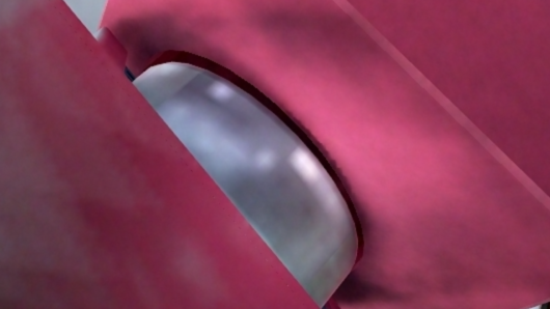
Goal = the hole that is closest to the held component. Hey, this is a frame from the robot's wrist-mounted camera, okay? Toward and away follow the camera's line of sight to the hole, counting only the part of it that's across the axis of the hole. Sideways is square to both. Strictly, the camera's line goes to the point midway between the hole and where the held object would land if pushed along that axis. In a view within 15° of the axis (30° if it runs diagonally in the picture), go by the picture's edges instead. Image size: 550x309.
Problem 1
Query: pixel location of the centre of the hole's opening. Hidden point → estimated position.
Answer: [247, 167]
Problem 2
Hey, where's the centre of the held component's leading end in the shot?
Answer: [249, 168]
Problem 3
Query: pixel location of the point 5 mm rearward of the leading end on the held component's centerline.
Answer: [228, 189]
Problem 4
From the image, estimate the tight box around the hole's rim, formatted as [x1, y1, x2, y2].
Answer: [142, 50, 363, 275]
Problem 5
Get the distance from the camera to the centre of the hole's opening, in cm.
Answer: 17.2 cm
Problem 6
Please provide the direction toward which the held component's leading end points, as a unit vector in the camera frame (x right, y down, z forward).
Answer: [0.65, -0.63, 0.42]
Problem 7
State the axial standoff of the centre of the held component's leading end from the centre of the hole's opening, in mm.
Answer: 1.1 mm
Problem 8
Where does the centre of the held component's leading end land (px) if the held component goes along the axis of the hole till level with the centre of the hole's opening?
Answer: [253, 163]
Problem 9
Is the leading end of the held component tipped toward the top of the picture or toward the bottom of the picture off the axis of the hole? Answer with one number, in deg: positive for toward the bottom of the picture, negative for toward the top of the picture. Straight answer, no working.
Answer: -1
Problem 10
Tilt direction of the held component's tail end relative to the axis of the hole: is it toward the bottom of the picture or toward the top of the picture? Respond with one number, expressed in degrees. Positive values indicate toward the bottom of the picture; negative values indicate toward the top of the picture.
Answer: +1
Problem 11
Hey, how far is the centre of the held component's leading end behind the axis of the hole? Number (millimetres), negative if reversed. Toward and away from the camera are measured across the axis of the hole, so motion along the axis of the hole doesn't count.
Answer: -3.0
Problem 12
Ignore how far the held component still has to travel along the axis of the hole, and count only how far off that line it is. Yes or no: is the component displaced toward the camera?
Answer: Yes
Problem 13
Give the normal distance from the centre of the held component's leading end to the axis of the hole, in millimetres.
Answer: 3.0 mm
